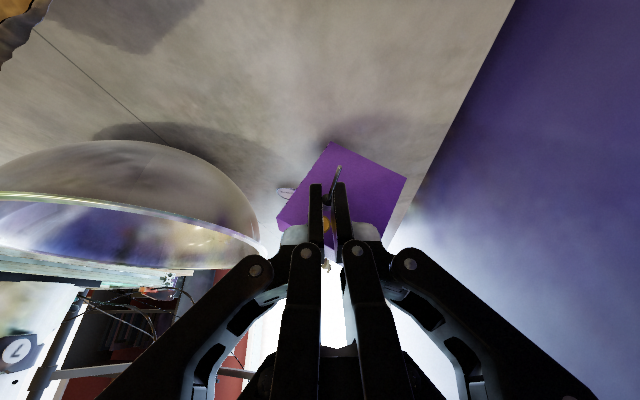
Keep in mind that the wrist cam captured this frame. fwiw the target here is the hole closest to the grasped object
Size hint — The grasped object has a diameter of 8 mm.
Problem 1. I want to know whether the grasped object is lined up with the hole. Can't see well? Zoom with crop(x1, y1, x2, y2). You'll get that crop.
crop(270, 160, 370, 260)
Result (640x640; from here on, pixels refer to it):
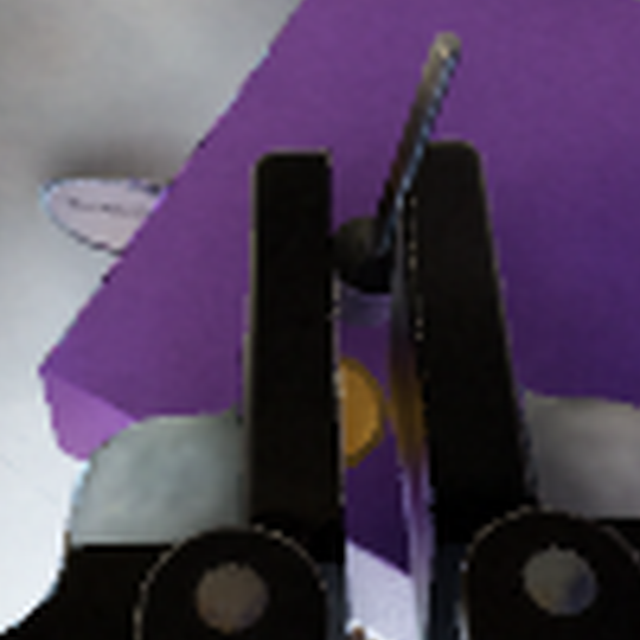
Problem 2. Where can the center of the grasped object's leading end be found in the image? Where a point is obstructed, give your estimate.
[359, 294]
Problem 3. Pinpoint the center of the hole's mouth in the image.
[326, 410]
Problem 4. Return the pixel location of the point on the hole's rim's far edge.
[339, 364]
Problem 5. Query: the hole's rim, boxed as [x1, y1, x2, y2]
[275, 362, 377, 459]
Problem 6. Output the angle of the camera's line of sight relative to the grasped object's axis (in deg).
29
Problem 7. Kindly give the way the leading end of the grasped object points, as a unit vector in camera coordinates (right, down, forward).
[-0.13, 0.48, 0.87]
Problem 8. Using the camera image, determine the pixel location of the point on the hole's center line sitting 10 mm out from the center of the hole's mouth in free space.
[336, 373]
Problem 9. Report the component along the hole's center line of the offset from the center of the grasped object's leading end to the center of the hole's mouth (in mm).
17
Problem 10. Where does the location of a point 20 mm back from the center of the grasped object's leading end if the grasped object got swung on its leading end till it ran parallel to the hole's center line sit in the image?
[390, 188]
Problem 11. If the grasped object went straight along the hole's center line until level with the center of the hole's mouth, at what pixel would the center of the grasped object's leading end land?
[339, 365]
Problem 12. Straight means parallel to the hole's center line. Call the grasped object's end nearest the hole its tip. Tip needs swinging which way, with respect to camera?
Away from the camera.
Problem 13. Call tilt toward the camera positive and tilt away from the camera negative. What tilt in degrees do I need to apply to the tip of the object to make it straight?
-2°
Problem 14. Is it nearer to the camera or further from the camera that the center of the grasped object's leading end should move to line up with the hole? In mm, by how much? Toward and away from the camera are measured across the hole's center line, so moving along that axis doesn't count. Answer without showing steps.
5 mm nearer
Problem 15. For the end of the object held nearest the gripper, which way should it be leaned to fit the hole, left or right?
left
